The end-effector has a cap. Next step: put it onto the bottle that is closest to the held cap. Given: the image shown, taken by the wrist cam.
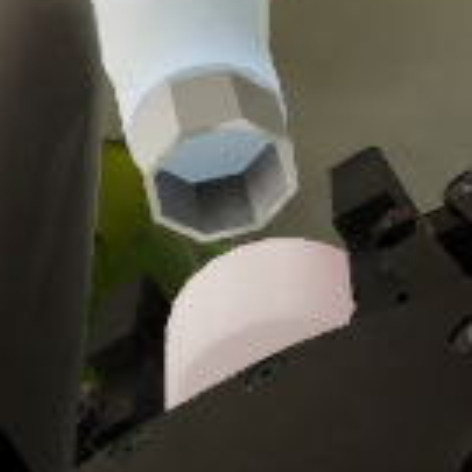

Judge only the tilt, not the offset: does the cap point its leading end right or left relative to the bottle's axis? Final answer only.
Right
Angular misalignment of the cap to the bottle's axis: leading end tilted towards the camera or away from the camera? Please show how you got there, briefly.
If it were straight, the cap would be seen about 49° from end-on
It's seen about 36° from end-on
Its tail end leans 49 - 36 = 13° towards the camera, so its leading end points away from the camera
=> Away
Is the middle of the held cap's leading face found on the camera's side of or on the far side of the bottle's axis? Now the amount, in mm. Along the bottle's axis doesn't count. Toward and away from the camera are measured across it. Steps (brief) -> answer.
Leading end at [282, 337], bottle at [222, 182]
Gap along the axis ≈ 37.3 mm
Pushed straight on, it lands at [231, 155]
Its miss has a component of 23.4 px towards the camera
Scale that way ≈ 4.94 px/mm
Offset = 23.4 / 4.94 = 4.7 mm
=> Camera's side, 4.7 mm
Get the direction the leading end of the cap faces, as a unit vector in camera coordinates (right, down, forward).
[-0.09, -0.46, 0.89]
